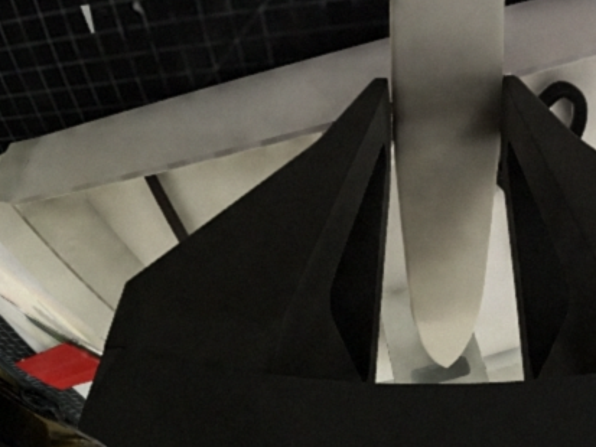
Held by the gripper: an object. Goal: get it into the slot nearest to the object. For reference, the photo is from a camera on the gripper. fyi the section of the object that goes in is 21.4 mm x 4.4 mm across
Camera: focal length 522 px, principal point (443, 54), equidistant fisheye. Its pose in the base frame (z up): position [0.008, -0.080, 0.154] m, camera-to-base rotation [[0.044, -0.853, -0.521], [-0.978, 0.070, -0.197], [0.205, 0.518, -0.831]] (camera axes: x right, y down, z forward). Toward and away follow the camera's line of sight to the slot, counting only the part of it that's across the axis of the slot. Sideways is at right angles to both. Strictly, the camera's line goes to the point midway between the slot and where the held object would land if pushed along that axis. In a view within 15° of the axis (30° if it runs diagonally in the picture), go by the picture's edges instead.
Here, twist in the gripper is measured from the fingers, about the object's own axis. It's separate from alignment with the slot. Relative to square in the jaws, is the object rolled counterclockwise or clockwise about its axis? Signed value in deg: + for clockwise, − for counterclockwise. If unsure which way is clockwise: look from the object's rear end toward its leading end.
-10.4
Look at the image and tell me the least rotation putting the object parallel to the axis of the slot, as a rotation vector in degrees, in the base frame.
[-1, 3, 10]
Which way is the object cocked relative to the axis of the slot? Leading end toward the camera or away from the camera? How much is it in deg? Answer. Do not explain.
away, 4.9 deg
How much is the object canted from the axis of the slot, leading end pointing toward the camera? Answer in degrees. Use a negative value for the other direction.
-4.9
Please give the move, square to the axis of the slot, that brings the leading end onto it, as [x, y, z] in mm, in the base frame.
[-0.9, 3.9, 0.0]
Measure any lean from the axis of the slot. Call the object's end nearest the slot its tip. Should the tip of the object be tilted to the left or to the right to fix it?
The tip should be tilted to the right.
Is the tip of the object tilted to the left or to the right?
The tip is tilted to the left.
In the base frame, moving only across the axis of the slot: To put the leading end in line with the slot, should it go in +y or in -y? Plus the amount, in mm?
+y, 3.9 mm
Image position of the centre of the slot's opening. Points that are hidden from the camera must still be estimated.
(440, 372)
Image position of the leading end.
(445, 364)
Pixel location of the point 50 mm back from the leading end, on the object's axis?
(446, 316)
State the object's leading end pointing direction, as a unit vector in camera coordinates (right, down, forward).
[0.00, 0.82, 0.57]
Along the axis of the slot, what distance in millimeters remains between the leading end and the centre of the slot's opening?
7.8 mm
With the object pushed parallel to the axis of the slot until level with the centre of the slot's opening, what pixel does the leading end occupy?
(448, 370)
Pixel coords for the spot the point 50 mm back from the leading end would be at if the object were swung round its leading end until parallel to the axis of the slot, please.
(422, 315)
